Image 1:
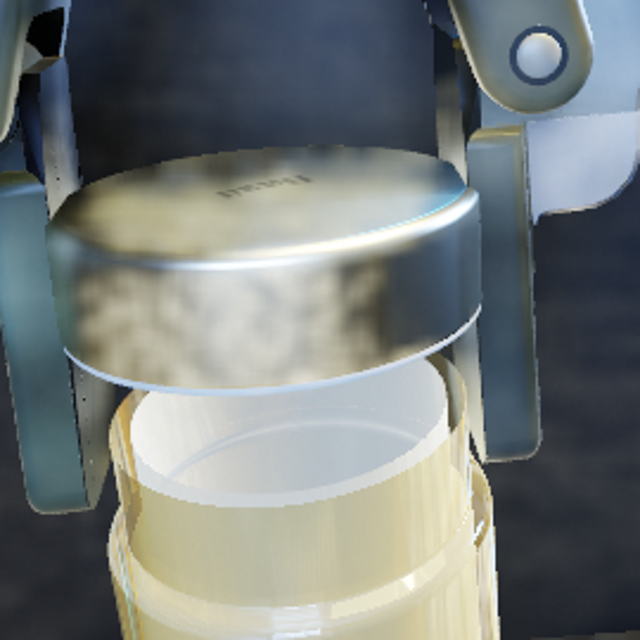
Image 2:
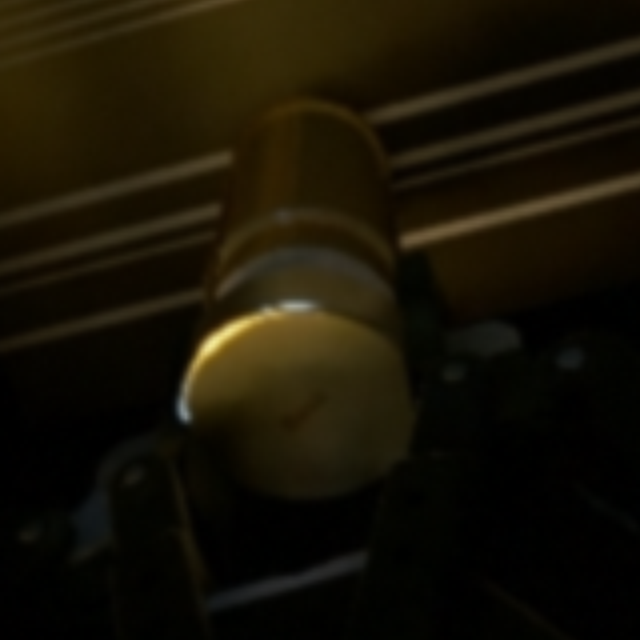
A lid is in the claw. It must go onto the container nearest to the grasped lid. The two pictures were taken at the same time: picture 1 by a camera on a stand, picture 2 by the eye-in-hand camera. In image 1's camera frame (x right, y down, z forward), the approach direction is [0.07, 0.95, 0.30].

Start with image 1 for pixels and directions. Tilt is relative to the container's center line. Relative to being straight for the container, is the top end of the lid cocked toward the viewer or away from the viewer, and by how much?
Away from the viewer, 3.5°

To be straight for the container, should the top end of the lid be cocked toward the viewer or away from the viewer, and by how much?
Toward the viewer, 3.5°

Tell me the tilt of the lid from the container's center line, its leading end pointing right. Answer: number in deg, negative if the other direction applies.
-1.7

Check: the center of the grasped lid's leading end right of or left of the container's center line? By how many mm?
left, 0.3 mm

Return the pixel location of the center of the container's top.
(299, 491)

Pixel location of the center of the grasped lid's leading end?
(275, 307)

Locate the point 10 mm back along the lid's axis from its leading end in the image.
(267, 217)

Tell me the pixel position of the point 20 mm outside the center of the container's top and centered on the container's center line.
(281, 332)

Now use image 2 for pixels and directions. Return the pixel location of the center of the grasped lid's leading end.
(304, 364)

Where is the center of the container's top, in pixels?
(306, 305)

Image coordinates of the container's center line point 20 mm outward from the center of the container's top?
(304, 357)

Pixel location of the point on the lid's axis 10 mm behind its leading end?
(303, 398)

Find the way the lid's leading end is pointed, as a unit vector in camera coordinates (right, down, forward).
[0.00, -0.47, 0.88]

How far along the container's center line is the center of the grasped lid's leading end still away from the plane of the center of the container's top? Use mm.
23.2 mm

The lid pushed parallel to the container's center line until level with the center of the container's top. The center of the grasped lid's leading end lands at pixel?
(306, 302)

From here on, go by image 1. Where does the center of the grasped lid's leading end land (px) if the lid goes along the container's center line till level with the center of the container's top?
(297, 494)

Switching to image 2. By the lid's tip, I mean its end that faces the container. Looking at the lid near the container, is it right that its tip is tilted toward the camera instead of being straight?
Yes

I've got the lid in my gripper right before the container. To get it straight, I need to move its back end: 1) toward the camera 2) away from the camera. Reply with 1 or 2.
1
